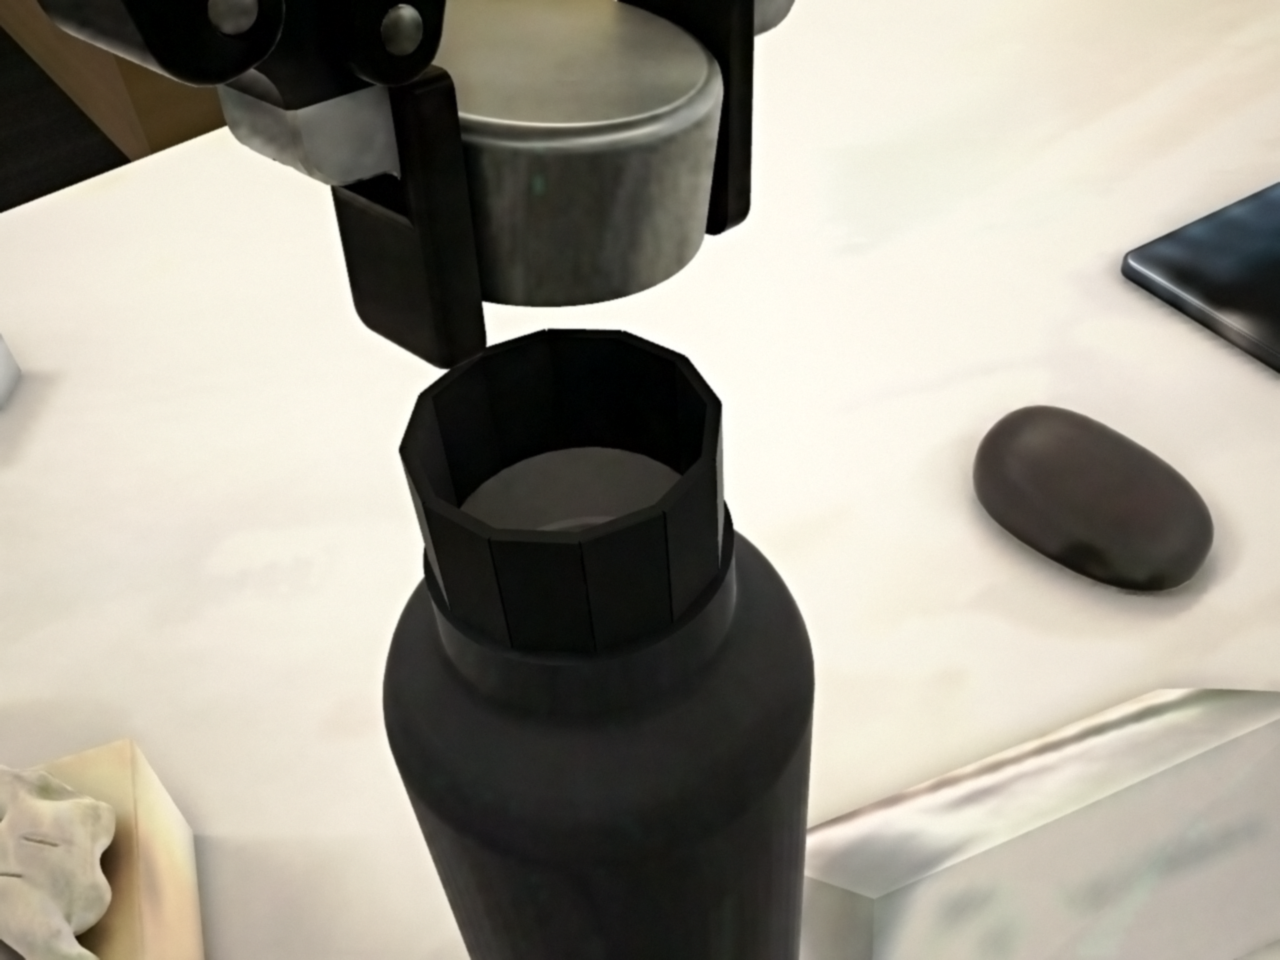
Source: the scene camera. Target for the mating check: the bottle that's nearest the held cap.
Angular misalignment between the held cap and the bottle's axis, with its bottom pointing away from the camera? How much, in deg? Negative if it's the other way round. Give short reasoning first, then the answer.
If it were straight, the held cap would be seen about 58° from end-on
It's seen about 61° from end-on
Its tail end leans 61 - 58 = 3° further from the camera, so its bottom points nearer to the camera
Answer: -3
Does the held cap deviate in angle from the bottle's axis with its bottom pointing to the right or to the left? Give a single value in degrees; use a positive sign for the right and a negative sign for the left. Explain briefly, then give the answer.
Bottom at [533, 213]
20 mm back along its center line: [537, 79]
If it were straight, that would be at [513, 83]
The difference has a component of 24.1 px to the right
At about 7.5 px/mm, that's 24.1 / 7.5 = 3.2 mm
Its tail end leans asin(3.2 / 20) = 9° that way, so its bottom points to the left
Answer: -9
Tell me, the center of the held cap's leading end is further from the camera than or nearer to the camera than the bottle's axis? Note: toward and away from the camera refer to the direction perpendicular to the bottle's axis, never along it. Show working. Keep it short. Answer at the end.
Bottom at [533, 213], bottle at [561, 424]
Gap along the axis ≈ 14.4 mm
Pushed straight on, it lands at [545, 294]
Its miss has a component of 130.9 px further from the camera
Scale that way ≈ 4.34 px/mm
Offset = 130.9 / 4.34 = 30.2 mm
Answer: further
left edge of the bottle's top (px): [399, 449]
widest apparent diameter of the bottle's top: 324 px
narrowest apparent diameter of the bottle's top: 214 px
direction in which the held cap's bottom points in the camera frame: [-0.08, 0.75, 0.65]
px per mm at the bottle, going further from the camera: 4.9
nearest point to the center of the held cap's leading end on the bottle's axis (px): [548, 341]
